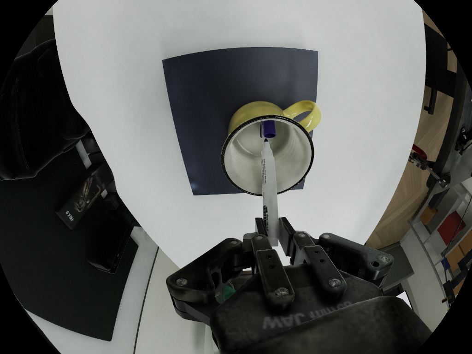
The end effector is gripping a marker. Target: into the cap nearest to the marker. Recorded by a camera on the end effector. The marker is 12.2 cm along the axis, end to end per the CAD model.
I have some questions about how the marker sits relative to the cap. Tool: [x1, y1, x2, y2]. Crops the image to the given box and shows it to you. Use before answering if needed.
[210, 100, 310, 200]
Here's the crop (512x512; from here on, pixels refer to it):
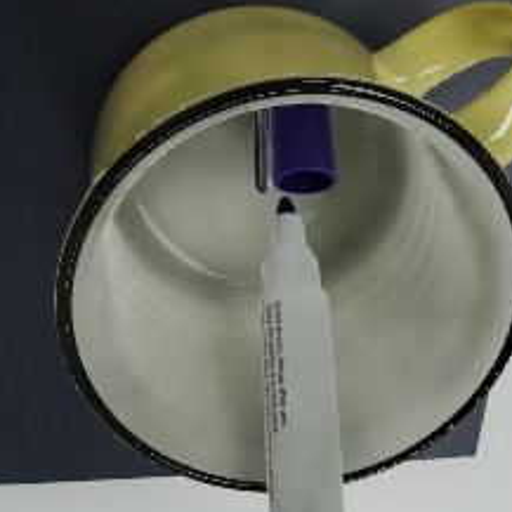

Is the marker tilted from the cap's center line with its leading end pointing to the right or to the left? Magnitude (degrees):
2° left

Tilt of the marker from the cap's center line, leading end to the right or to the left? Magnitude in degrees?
2° left

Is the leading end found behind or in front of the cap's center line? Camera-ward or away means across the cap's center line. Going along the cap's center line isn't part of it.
In front

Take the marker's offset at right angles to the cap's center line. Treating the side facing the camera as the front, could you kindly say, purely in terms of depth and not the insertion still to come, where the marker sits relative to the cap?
In front of it

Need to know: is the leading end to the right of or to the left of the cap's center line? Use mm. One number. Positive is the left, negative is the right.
+5.1

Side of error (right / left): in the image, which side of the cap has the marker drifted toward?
Left

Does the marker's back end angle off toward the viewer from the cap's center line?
Yes
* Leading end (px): (284, 197)
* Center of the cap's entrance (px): (305, 182)
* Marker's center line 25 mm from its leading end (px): (292, 287)
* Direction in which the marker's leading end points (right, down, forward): [0.03, -0.90, 0.44]
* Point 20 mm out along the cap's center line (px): (310, 261)
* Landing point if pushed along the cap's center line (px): (283, 178)
